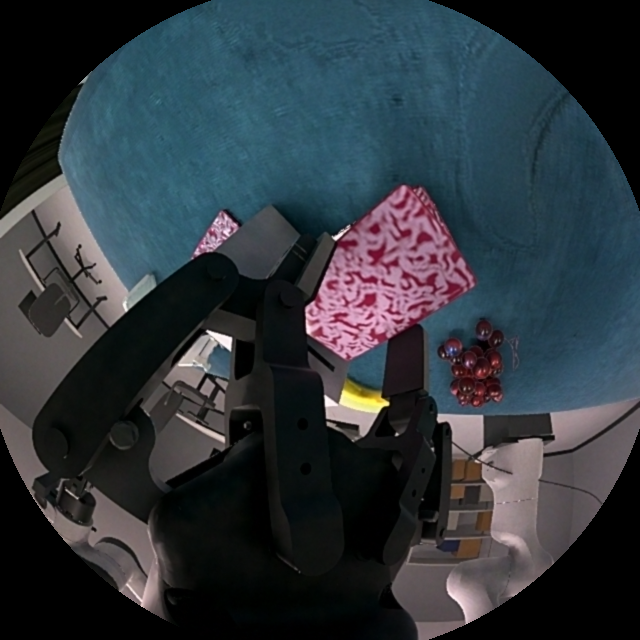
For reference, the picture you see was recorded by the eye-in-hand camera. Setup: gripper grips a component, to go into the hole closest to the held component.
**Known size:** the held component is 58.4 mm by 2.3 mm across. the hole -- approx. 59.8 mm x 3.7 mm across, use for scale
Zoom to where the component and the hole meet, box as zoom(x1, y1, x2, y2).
zoom(200, 120, 510, 430)
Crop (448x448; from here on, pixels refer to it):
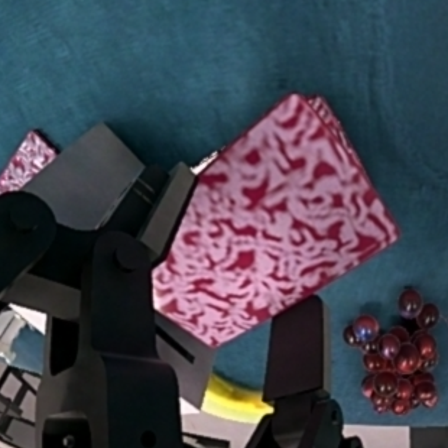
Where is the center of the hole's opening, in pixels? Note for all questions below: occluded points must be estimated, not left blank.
(141, 316)
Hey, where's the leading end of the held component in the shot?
(162, 310)
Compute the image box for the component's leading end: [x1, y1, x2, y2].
[103, 266, 212, 348]
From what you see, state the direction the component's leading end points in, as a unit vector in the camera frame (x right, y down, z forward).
[-0.64, 0.48, 0.59]
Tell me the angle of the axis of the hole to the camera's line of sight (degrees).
43.1°
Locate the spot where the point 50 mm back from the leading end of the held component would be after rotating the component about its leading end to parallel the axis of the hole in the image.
(273, 269)
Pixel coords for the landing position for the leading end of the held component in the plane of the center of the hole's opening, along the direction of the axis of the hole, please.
(143, 317)
